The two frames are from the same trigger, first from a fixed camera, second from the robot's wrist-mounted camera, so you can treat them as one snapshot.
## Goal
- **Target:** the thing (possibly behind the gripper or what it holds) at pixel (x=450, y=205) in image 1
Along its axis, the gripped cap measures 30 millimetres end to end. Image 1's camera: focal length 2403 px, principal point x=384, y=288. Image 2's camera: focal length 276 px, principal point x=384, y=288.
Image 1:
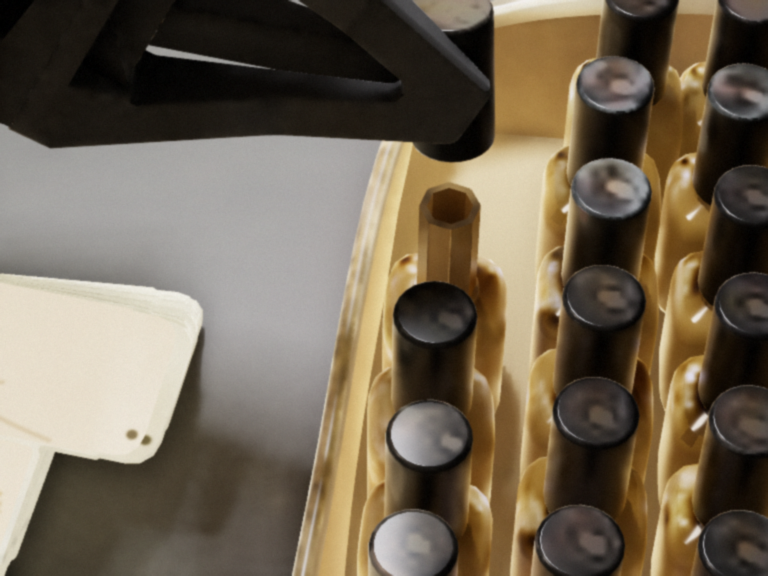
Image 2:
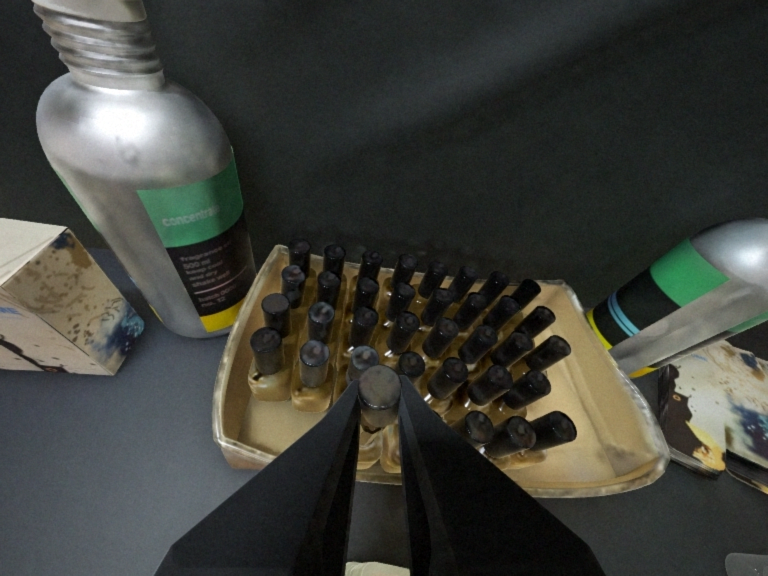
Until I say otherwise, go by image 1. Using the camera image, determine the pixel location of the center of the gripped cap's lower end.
x=453, y=139
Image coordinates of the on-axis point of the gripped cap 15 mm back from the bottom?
x=451, y=73
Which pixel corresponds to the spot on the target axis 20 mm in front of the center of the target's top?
x=453, y=138
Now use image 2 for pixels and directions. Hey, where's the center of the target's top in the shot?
x=371, y=420
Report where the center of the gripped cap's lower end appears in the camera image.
x=380, y=407
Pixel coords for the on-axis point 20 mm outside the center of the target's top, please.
x=380, y=407
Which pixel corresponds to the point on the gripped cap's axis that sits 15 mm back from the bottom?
x=380, y=397
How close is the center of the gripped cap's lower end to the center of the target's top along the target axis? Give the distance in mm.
20 mm
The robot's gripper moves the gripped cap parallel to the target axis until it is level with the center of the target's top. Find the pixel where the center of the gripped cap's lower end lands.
x=371, y=420
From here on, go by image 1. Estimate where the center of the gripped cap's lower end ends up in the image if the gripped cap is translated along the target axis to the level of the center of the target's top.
x=450, y=206
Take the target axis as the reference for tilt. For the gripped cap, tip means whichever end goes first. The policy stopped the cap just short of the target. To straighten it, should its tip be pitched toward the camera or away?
Its tip should be pitched away from the camera.
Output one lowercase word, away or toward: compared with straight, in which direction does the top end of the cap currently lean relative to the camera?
away
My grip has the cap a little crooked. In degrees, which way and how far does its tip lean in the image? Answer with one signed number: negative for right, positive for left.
-3.2°
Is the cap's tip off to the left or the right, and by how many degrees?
The right, 3.2°
